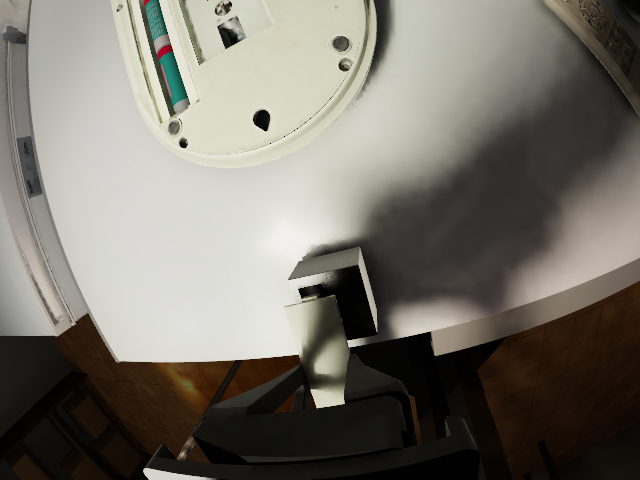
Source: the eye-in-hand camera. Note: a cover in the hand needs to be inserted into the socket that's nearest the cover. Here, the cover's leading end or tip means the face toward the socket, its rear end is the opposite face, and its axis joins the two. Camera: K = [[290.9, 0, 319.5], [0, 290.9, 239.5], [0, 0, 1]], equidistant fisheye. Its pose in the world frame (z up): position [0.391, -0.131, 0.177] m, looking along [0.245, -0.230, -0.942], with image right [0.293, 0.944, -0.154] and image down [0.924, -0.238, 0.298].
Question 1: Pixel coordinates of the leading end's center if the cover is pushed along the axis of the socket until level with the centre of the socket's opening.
x=312, y=296

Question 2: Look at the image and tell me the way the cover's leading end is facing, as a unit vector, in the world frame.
[0.19, -0.11, -0.98]

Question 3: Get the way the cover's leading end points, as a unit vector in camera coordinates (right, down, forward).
[0.10, -0.09, 0.99]

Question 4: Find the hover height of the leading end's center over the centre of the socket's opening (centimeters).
0.10

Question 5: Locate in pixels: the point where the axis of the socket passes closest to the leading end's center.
x=311, y=294

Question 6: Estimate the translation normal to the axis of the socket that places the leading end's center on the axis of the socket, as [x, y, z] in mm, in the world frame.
[-1.9, 0.4, 0.0]

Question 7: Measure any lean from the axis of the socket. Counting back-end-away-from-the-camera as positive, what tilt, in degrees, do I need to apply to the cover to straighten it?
13 degrees

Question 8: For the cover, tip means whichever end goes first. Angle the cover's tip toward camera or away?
toward

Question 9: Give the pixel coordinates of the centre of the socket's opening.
x=312, y=293

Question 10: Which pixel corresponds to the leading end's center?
x=312, y=297

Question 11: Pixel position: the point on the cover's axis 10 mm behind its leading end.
x=310, y=302

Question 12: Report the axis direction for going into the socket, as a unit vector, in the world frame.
[0.00, 0.00, -1.00]

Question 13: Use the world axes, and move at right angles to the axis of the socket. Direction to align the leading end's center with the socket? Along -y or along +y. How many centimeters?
0.04 cm +y

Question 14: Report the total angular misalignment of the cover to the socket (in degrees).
13
